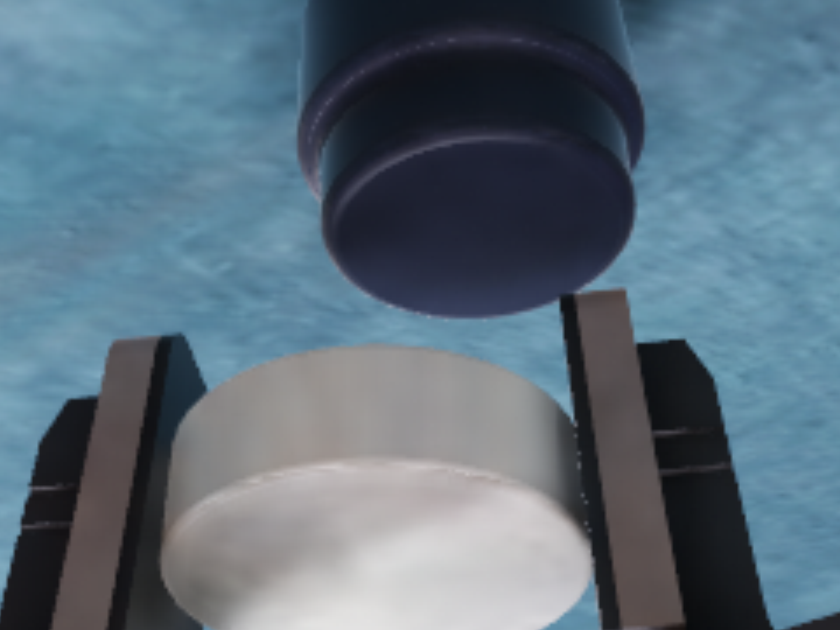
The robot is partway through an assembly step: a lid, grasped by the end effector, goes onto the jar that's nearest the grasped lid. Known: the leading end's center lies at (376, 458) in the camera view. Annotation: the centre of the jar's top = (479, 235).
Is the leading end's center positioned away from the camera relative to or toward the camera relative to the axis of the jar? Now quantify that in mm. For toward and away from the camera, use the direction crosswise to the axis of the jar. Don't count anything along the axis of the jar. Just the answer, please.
Away, 4.0 mm

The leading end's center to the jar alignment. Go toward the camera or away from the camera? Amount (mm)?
Toward, 4.0 mm

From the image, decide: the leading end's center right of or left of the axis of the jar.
Left

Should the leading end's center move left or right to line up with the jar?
Right

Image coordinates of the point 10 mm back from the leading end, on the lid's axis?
(377, 553)

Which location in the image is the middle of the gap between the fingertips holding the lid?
(380, 407)

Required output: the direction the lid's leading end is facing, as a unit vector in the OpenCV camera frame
[-0.01, -0.71, 0.71]

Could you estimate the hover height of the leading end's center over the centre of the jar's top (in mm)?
23.7 mm

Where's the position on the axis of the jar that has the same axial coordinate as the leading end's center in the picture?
(498, 430)

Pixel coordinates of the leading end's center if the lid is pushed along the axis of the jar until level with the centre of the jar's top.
(371, 264)

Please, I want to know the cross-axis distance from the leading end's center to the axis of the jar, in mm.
12.6 mm
